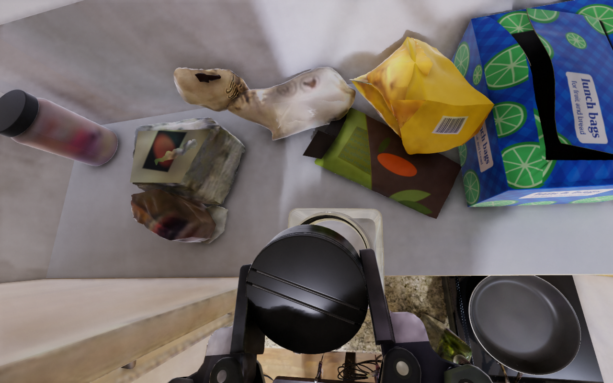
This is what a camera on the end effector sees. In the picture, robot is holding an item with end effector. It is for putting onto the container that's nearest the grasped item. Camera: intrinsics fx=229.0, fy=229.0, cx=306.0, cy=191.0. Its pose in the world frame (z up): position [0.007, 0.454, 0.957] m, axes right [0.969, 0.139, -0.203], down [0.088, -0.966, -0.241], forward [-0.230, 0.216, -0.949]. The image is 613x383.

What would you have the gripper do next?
Swing the item's back end 3 deg left and 19 deg up in the image, pivoting on its leading end. Move the item 7.0 mm right and 10.0 mm up in the image. Then slide it straight on.
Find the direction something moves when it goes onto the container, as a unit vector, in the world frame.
[0.00, 0.00, -1.00]
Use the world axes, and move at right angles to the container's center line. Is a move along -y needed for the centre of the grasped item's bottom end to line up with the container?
No
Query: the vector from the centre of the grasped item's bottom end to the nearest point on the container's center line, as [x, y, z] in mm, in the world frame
[5.5, 10.9, 0.0]
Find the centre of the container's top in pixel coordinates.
(325, 256)
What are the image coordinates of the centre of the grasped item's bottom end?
(310, 276)
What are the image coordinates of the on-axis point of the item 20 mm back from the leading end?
(304, 296)
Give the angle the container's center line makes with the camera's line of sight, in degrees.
7 deg
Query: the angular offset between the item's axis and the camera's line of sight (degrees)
26 deg
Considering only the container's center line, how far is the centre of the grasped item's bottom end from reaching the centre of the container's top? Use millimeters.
Can't tell exactly from nearly end-on: roughly 7 to 22 mm. A side view would settle it.
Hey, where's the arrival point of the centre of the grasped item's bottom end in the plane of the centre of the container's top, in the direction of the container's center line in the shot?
(314, 273)
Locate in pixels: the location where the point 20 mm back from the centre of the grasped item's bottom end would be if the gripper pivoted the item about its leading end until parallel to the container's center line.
(301, 281)
